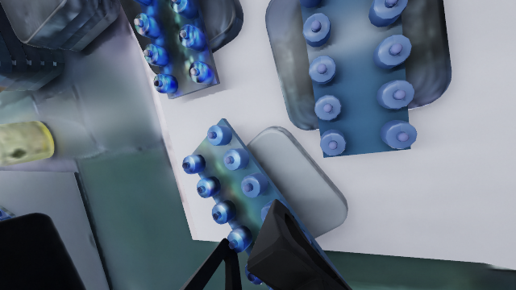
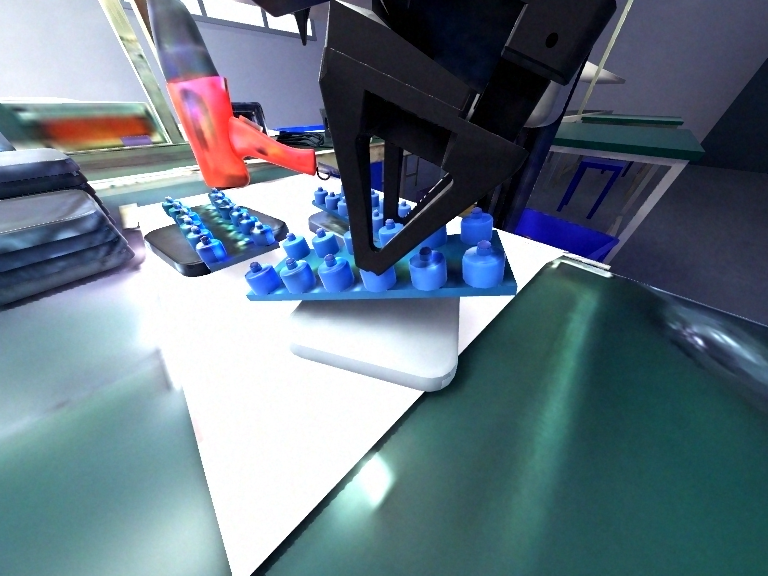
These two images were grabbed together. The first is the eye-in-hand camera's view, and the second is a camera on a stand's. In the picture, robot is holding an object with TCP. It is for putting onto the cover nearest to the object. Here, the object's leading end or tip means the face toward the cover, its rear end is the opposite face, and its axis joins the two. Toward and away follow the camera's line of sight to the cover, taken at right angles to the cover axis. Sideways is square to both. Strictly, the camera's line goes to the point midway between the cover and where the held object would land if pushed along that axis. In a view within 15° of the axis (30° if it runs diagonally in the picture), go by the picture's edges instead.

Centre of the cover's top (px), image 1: (269, 200)
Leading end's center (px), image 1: (254, 207)
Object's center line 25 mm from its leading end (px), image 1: (239, 217)
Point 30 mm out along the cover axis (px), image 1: (260, 216)
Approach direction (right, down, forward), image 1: [0.33, -0.23, 0.91]
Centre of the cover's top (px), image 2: (383, 295)
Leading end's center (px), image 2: (371, 270)
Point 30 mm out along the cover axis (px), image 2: (383, 263)
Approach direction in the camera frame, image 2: [-0.01, 0.76, 0.65]
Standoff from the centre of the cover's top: 24.5 mm
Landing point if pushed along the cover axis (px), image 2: (372, 295)
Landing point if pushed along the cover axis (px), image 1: (262, 195)
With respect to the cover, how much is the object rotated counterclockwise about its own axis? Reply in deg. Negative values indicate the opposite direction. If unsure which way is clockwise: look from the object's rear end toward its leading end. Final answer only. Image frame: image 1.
3
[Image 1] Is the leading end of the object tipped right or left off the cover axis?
Right
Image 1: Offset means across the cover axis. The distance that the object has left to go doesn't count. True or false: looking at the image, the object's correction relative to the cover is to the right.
True
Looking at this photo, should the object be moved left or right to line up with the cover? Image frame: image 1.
It should be moved right.
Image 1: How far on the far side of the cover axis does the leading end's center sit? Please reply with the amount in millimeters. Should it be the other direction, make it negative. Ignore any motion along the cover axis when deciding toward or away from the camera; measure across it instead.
-0.1
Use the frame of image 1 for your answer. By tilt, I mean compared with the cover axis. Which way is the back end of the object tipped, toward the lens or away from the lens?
Toward the lens
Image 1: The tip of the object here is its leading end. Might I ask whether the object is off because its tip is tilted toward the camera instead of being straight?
No
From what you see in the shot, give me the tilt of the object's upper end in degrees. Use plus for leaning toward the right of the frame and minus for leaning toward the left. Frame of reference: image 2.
-13°
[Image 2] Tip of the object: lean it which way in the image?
Left
